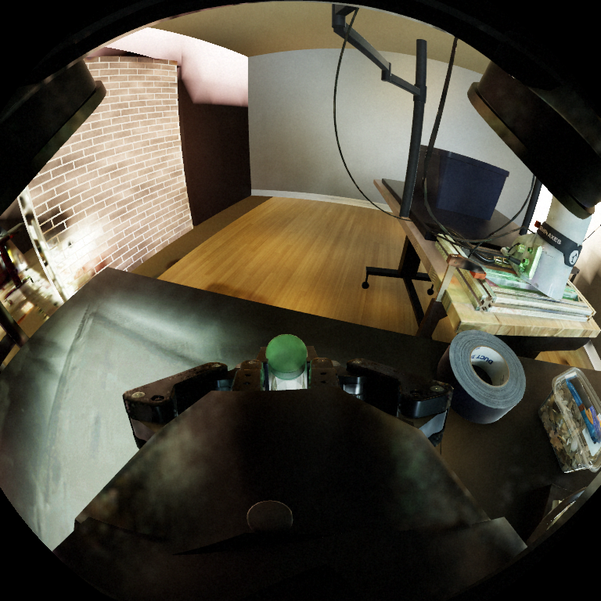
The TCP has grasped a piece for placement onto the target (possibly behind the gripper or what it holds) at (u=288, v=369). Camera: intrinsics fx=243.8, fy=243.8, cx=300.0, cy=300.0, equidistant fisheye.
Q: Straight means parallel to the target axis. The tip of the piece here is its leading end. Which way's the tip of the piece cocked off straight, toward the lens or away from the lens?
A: Away
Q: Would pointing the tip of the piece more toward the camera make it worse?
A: No
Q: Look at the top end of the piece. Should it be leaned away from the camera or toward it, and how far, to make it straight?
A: Away from the camera, 20 degrees
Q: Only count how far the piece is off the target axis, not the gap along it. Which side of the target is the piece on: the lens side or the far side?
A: the far side
